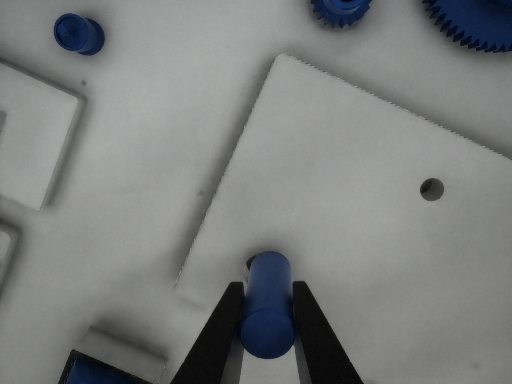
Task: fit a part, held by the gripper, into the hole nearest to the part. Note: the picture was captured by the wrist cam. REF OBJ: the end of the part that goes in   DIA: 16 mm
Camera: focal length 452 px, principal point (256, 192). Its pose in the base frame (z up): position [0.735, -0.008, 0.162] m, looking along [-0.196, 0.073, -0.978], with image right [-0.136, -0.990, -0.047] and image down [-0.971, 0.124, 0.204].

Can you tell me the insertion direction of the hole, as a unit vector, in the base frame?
[0.00, 0.00, -1.00]

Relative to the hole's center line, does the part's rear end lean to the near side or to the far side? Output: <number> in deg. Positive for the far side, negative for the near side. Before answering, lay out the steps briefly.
If it were straight, the part would be seen about 22° from end-on
It's seen about 21° from end-on
Its rear end leans 22 - 21 = 1° to the near side, so its leading end points to the far side
Answer: -1

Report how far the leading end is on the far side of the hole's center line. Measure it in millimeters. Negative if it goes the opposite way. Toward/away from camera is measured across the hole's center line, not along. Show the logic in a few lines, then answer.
Leading end at (270, 269), hole at (264, 272)
Gap along the axis ≈ 5.6 mm
Pushed straight in, it lands at (270, 264)
Its miss has a component of 8.4 px to the near side
Scale that way ≈ 2.32 px/mm
Offset = 8.4 / 2.32 = 3.6 mm
Answer: -3.6

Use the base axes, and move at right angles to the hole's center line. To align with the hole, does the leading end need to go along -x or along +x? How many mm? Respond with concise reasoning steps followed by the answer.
Move right ≈ -2.5 mm, along [-0.19, -0.98, 0.00]
Move to the far side ≈ 3.6 mm, along [-0.98, 0.19, 0.00]
x: -2.5 × -0.19 + 3.6 × -0.98 = -3.1 mm
Answer: 3.1 mm -x

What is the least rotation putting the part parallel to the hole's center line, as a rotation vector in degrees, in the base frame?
[0, -1, 0]

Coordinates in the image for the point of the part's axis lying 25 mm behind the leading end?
(269, 296)

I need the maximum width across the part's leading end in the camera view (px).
41

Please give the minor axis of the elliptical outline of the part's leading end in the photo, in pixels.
38

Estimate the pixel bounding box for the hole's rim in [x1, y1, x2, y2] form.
[243, 253, 284, 292]

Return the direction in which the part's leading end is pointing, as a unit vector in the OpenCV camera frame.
[0.05, -0.19, 0.98]

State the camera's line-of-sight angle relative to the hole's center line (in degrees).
22

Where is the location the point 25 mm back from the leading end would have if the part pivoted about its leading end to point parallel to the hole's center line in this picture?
(269, 297)
